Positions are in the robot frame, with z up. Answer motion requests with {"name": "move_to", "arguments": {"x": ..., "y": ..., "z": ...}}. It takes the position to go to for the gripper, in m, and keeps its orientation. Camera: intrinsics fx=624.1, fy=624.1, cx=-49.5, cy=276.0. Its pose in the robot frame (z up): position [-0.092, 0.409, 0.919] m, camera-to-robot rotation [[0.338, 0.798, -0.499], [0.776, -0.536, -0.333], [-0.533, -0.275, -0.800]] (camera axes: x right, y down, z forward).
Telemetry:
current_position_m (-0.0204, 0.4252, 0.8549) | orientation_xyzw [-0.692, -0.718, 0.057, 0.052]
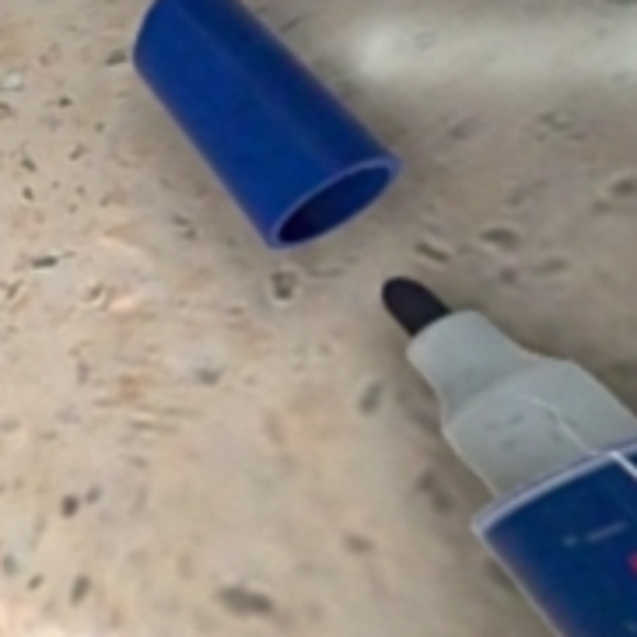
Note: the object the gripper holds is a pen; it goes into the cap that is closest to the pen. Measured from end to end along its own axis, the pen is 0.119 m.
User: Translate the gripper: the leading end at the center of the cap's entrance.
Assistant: {"name": "move_to", "arguments": {"x": -0.0291, "y": 0.4249, "z": 0.8599}}
